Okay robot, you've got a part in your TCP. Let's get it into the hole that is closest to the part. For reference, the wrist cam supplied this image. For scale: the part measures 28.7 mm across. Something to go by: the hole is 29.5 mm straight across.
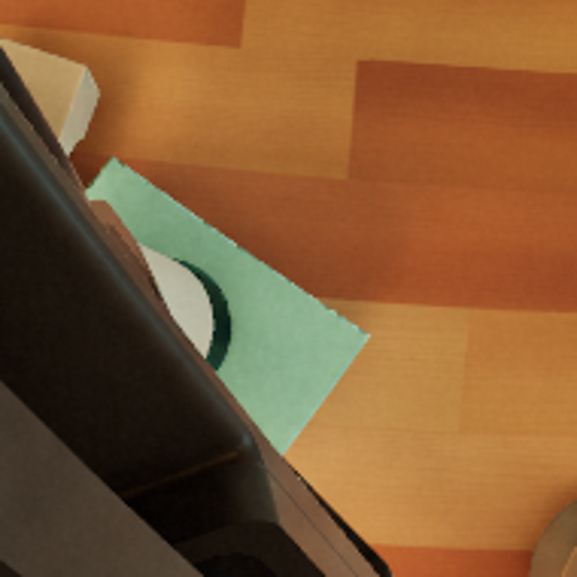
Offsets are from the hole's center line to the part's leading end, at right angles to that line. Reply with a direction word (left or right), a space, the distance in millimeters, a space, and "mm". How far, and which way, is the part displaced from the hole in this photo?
left 3 mm
